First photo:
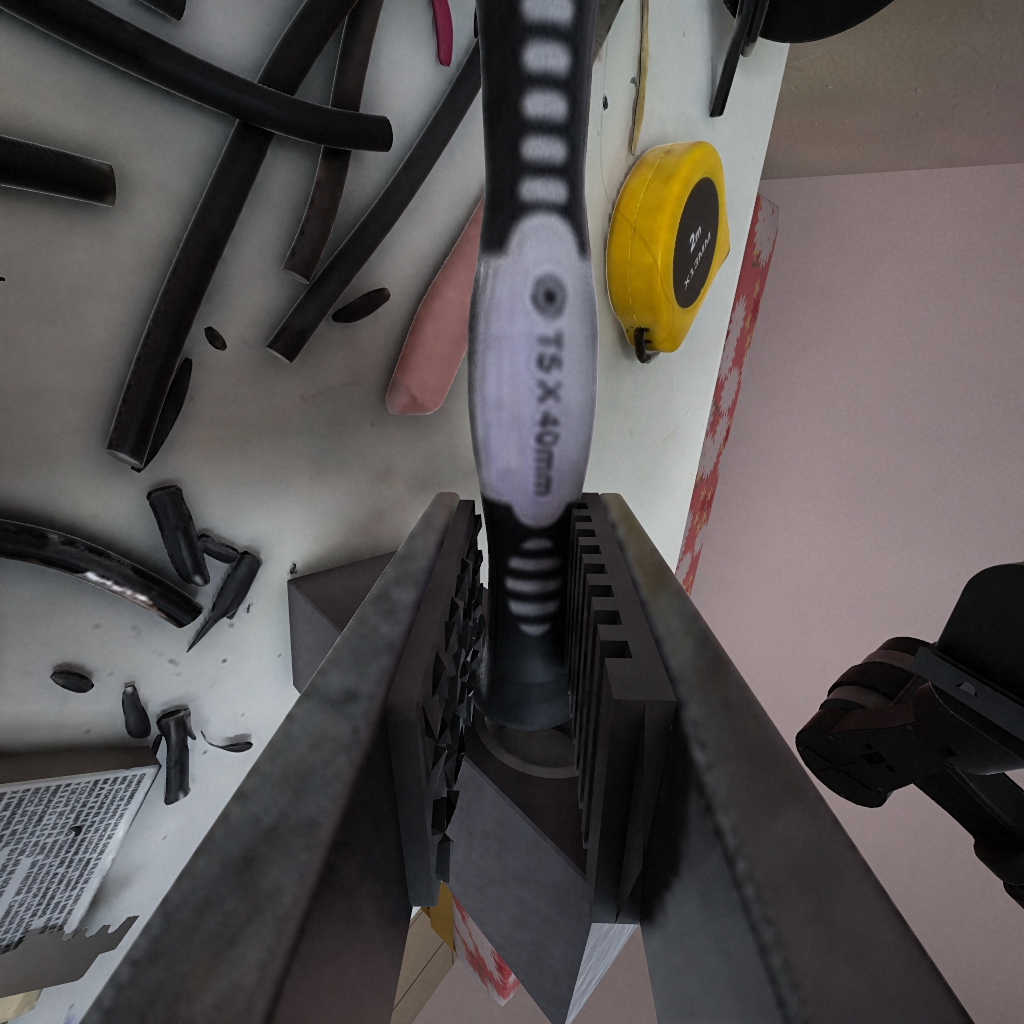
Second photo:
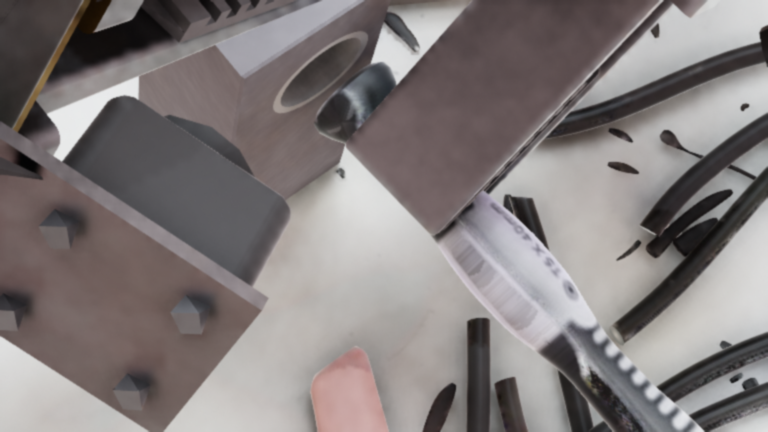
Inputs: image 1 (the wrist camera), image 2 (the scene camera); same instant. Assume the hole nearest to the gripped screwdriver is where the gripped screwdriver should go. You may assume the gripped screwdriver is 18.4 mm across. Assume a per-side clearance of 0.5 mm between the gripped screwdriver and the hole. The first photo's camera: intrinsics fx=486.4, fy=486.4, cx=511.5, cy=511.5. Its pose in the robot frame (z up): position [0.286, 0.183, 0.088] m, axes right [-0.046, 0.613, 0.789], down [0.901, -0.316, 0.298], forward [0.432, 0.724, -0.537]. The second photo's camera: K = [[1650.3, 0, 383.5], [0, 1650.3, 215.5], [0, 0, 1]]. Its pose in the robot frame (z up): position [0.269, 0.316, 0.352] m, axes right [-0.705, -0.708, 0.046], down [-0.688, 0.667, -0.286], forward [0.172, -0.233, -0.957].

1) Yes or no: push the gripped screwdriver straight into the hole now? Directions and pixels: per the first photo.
No. Swing the gripped screwdriver's tail end 6° right, pivoting on its leading end. Move the gripped screwdriver 3.1 mm right and 0.7 mm away from the camera. Then guide it straight in.
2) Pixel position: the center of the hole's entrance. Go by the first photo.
(543, 717)
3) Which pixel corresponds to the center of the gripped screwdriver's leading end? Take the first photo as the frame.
(528, 693)
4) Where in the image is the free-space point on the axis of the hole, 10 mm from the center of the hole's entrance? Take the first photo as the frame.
(552, 666)
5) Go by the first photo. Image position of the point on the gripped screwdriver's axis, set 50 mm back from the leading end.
(533, 362)
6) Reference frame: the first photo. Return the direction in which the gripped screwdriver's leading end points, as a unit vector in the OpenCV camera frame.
[0.00, 0.93, 0.36]
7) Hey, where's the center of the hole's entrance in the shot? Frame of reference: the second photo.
(320, 72)
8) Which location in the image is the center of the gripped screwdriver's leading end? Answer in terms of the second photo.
(344, 89)
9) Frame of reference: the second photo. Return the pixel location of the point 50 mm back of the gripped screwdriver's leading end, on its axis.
(523, 282)
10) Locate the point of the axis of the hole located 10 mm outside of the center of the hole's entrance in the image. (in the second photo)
(353, 112)
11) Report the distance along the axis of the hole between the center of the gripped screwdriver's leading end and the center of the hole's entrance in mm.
4.7 mm
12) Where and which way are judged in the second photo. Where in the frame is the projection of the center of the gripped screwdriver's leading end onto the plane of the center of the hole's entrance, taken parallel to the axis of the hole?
(329, 71)
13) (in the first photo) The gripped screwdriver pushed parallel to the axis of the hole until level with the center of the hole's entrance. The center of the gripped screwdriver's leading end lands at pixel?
(524, 716)
